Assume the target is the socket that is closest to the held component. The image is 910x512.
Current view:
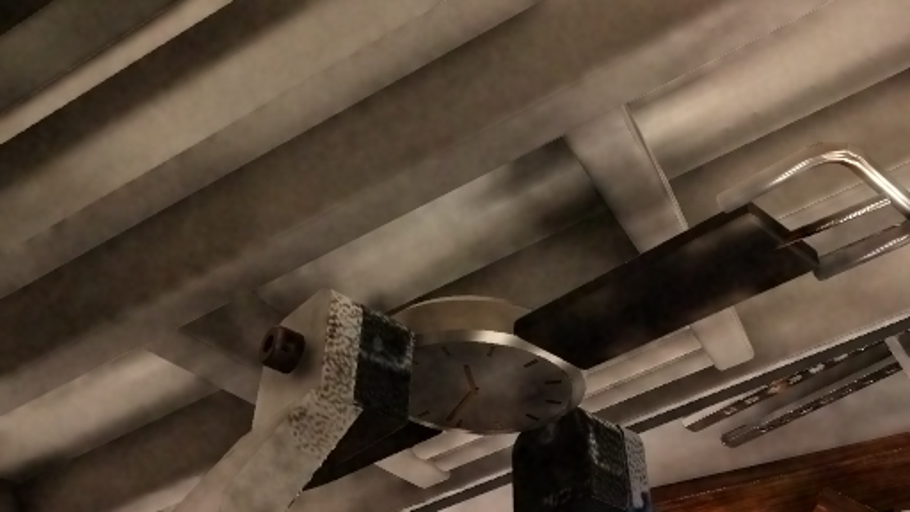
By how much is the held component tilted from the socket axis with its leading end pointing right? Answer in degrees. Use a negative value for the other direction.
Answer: 15
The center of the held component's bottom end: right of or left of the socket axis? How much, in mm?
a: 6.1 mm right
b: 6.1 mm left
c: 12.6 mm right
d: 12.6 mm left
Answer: a
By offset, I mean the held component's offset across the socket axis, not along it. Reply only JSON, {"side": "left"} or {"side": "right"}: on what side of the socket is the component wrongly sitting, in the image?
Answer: {"side": "right"}
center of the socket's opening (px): [428, 300]
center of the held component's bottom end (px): [476, 347]
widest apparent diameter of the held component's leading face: 209 px
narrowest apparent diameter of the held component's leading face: 104 px
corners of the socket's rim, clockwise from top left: [177, 329], [564, 136], [655, 274], [333, 414]
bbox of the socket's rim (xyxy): [177, 136, 655, 414]
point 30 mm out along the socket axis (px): [463, 466]
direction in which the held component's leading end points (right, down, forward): [0.07, -0.81, 0.58]
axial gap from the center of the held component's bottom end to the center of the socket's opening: 10.6 mm
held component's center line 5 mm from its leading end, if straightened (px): [483, 374]
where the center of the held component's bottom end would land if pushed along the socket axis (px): [463, 293]
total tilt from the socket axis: 15°
